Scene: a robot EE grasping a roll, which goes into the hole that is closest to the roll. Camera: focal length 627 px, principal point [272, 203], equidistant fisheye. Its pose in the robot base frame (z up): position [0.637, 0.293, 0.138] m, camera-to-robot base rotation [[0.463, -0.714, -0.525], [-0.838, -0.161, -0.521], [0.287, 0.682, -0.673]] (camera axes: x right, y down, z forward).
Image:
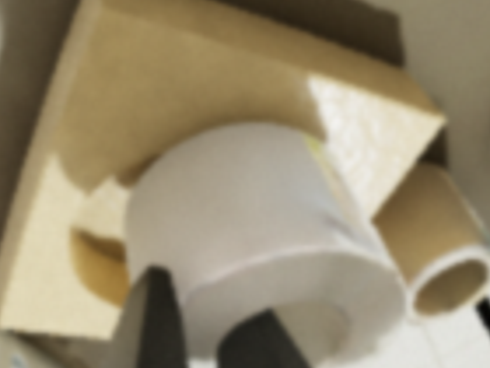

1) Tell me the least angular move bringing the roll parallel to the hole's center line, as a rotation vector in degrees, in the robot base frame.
[2, -2, 0]

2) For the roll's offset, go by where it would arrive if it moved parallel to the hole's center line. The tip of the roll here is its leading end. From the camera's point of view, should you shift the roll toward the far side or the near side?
The far side

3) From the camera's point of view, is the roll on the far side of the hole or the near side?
The near side

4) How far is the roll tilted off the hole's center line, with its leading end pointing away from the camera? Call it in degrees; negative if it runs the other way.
3

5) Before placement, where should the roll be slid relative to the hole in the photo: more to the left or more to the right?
It should be slid more to the left.

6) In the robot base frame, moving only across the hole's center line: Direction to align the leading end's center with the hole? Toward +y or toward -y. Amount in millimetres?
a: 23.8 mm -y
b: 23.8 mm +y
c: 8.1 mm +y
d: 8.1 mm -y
c
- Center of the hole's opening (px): [186, 241]
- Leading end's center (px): [237, 218]
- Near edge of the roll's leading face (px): [214, 128]
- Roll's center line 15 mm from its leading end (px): [251, 259]
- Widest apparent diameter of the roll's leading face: 228 px
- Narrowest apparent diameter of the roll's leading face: 163 px
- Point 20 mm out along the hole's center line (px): [202, 299]
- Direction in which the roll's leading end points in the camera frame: [-0.27, -0.65, 0.71]
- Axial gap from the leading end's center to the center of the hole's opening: 3.4 mm
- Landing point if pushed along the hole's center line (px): [234, 209]
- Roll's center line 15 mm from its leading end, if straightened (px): [252, 261]
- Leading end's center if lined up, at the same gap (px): [189, 250]
